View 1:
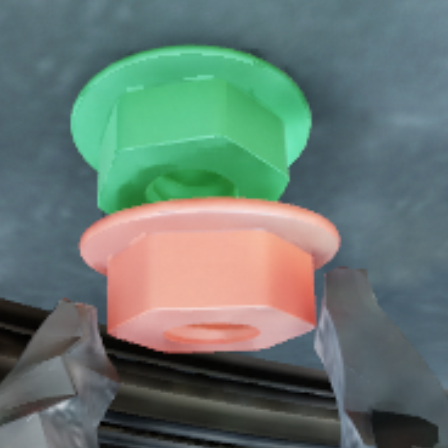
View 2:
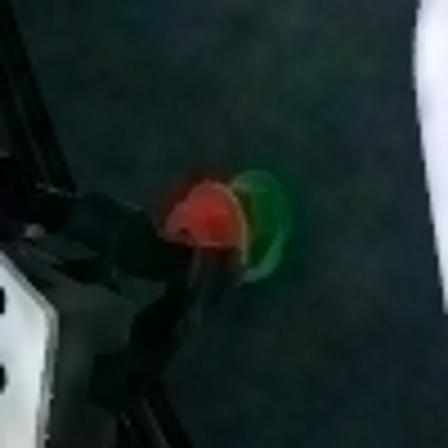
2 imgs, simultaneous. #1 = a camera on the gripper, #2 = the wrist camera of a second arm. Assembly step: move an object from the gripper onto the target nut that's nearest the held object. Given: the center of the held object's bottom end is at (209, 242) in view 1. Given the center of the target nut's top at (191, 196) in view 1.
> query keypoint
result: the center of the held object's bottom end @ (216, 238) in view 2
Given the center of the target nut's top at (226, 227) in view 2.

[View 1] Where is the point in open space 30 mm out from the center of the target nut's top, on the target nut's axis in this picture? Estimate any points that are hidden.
(192, 401)
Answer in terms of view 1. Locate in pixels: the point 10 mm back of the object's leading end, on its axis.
(211, 313)
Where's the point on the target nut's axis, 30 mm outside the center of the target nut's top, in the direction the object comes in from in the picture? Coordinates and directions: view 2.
(158, 232)
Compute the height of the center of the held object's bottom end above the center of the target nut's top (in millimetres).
6.1
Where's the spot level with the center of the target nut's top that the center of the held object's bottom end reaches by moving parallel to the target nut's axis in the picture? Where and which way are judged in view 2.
(229, 237)
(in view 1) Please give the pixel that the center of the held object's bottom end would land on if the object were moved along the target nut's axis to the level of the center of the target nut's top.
(208, 204)
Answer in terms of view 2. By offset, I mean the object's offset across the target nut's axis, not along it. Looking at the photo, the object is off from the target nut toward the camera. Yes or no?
Yes
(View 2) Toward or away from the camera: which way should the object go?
Away from the camera
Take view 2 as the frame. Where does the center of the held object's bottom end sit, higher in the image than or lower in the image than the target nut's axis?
Lower
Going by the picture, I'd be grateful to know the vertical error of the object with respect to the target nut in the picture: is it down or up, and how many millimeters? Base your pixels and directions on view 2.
Down, 2.9 mm
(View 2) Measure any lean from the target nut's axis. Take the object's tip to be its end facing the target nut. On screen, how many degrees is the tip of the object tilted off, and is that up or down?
12°, up
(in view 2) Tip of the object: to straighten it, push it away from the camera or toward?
Away
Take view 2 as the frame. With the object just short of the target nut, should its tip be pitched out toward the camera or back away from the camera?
Back away from the camera
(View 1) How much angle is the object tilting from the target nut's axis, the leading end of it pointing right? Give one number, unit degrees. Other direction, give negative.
0
